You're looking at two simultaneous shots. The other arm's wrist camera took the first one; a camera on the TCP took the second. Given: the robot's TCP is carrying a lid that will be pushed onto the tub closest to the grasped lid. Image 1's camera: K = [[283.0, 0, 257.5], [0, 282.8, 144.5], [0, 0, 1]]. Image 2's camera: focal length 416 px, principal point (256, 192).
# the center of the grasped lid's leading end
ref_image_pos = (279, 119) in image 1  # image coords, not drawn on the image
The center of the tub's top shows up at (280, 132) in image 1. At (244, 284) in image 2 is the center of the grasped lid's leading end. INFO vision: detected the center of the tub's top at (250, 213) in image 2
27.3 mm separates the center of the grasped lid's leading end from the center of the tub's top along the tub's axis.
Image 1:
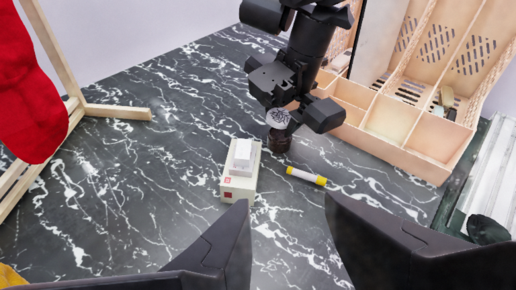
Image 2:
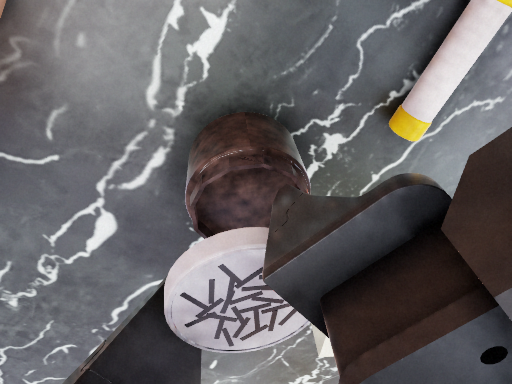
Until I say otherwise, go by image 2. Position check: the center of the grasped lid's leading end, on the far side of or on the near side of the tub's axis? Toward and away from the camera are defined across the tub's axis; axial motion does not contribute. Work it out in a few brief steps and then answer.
Image 2: leading end at (244, 284), tub at (250, 213)
Image 1: leading end at (279, 119), tub at (280, 132)
Let g be the gap along the axis, d the offset away from image 2's camera, and s the offset to the right in image 2
s ≈ -4.9 mm
In image 2 it looks 21.4 mm out along the axis: 0.68 g + 0.74 d + 0.02 s = 21.4
In image 1 it looks -5.0 mm across the axis (right is positive): -0.98 d + 0.21 s = -5.0
Solving: g = 27.2 mm, d = 4.1 mm
Final answer: Far side
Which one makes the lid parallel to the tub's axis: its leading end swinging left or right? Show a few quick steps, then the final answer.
Leading end at (244, 284)
10 mm back along its center line: (249, 311)
If it were straight, that would be at (247, 312)
The difference has a component of 2.2 px right
At about 3.49 px/mm, that's 2.2 / 3.49 = 0.6 mm
Its back end leans asin(0.6 / 10) = 3° that way, so its leading end points left
Final answer: Right
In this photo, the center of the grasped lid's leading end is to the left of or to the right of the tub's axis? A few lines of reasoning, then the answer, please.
Leading end at (244, 284), tub at (250, 213)
Gap along the axis ≈ 27.3 mm
Pushed straight on, it lands at (238, 223)
Its miss has a component of 13.8 px left
Scale that way ≈ 2.84 px/mm
Offset = 13.8 / 2.84 = 4.9 mm
Final answer: Left
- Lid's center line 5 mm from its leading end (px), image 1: (280, 117)
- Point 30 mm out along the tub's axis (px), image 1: (282, 120)
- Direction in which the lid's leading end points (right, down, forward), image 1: [-0.09, 0.65, 0.76]
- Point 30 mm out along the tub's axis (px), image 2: (260, 281)
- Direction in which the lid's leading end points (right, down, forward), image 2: [-0.16, -0.60, 0.78]
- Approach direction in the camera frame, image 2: [-0.10, -0.63, 0.77]
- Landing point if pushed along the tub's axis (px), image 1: (277, 131)
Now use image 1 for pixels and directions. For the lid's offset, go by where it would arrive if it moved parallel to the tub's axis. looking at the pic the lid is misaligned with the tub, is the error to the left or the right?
to the left
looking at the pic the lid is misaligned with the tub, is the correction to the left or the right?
to the right
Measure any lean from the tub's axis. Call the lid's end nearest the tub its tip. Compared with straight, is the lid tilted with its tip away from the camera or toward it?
It's tilted with its tip away from the camera.
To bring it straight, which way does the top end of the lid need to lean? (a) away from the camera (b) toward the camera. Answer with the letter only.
a
